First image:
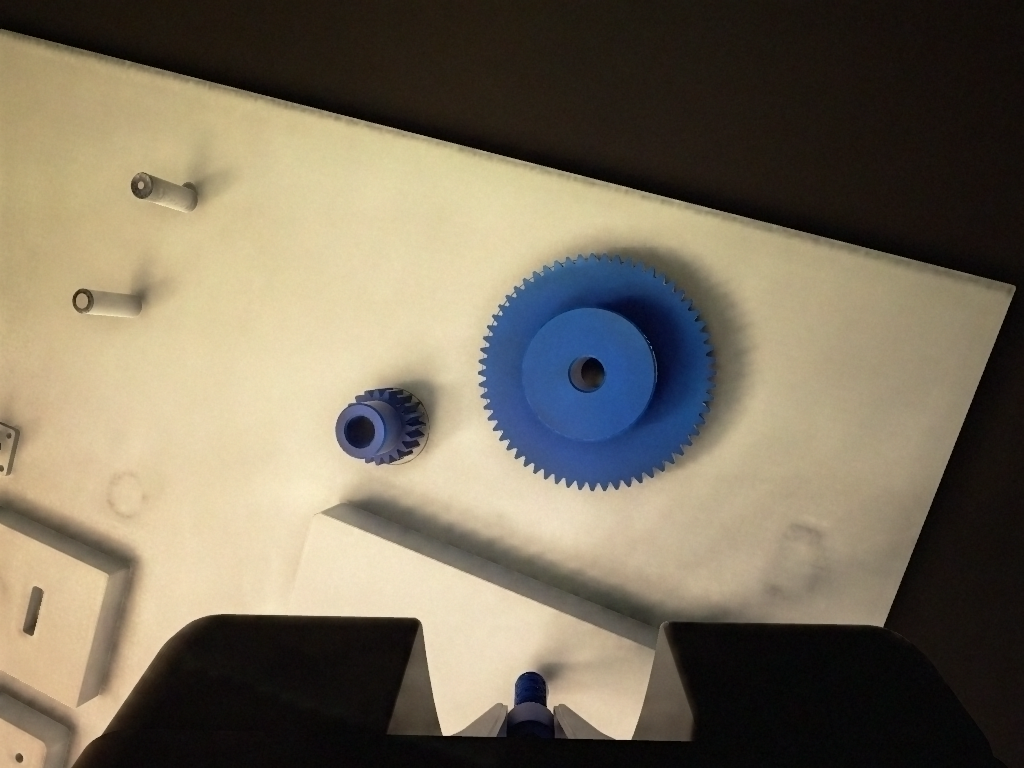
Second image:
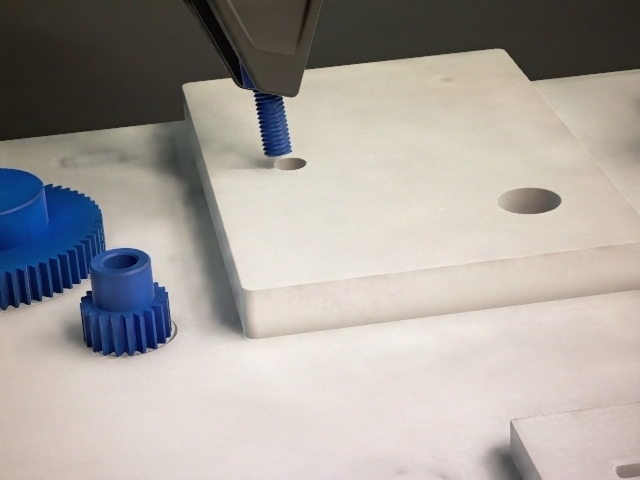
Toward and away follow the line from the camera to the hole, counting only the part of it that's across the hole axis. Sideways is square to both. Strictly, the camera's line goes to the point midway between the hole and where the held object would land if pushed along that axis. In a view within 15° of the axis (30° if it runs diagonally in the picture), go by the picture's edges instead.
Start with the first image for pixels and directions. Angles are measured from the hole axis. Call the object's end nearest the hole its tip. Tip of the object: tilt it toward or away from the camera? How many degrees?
Toward, 5.1°
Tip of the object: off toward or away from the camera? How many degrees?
Away, 5.1°
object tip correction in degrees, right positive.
10.5
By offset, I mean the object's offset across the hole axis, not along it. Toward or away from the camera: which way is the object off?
Toward the camera
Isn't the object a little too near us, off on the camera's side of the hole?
Yes
